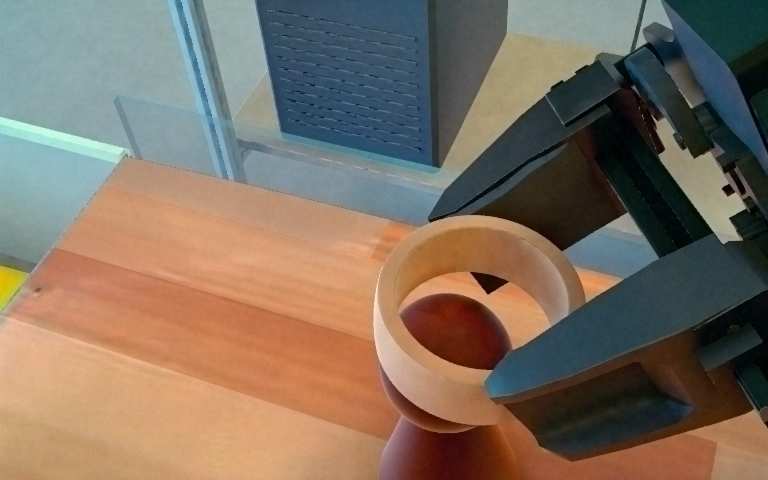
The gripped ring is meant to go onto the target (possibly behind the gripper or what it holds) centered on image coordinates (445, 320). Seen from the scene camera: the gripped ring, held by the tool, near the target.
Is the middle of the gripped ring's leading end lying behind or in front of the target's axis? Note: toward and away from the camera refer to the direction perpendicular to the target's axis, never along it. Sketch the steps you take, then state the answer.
Lower end at (473, 337), target at (445, 320)
Gap along the axis ≈ 3.6 mm
Pushed straight on, it lands at (472, 346)
Its miss has a component of 26.1 px toward the viewer
Scale that way ≈ 3.88 px/mm
Offset = 26.1 / 3.88 = 6.7 mm
=> in front
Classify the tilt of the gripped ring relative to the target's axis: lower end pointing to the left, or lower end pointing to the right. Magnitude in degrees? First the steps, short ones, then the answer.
Lower end at (473, 337)
10 mm back along its center line: (478, 309)
If it were straight, that would be at (473, 308)
The difference has a component of 4.9 px to the right
At about 5.05 px/mm, that's 4.9 / 5.05 = 1.0 mm
Its back end leans asin(1.0 / 10) = 6° that way, so its lower end points to the left
=> 6° left
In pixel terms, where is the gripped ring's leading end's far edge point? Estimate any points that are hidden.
(472, 259)
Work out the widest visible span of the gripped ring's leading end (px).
199
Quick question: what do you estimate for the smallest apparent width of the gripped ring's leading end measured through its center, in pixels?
165
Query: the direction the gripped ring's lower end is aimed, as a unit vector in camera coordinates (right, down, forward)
[-0.04, 0.63, 0.78]
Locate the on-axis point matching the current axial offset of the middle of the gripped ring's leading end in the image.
(445, 310)
